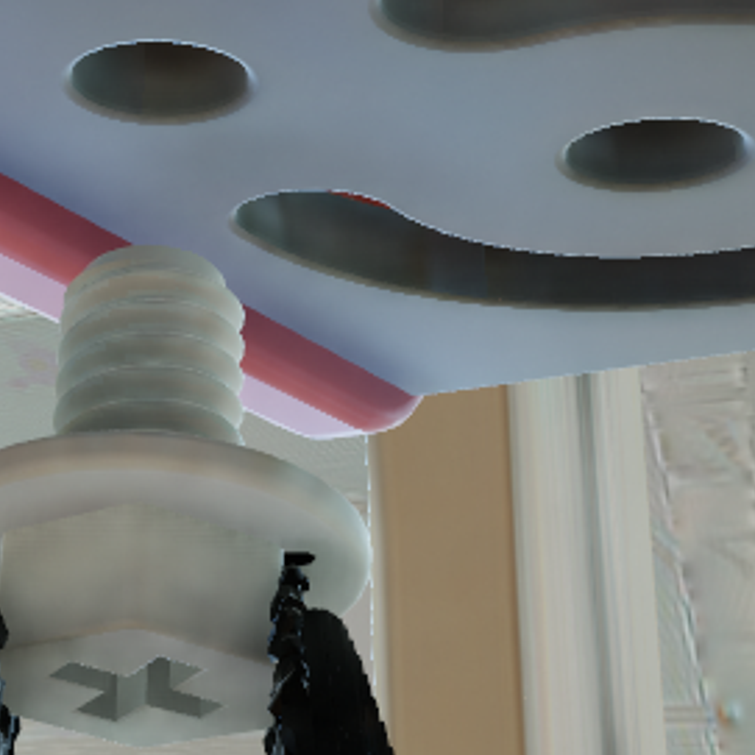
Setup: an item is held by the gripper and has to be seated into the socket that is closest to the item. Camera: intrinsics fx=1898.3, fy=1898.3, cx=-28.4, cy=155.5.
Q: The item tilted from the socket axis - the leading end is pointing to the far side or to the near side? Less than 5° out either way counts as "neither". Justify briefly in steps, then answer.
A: If it were straight, the item would be seen about 71° from end-on
It's seen about 56° from end-on
Its rear end leans 71 - 56 = 15° to the near side, so its leading end points to the far side
=> far side
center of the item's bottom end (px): (148, 287)
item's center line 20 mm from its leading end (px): (139, 503)
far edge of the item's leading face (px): (147, 331)
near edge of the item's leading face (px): (149, 241)
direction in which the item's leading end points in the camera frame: [0.09, -0.79, 0.60]
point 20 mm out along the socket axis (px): (154, 300)
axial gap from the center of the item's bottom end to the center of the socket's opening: 18.9 mm
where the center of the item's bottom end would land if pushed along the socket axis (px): (153, 82)
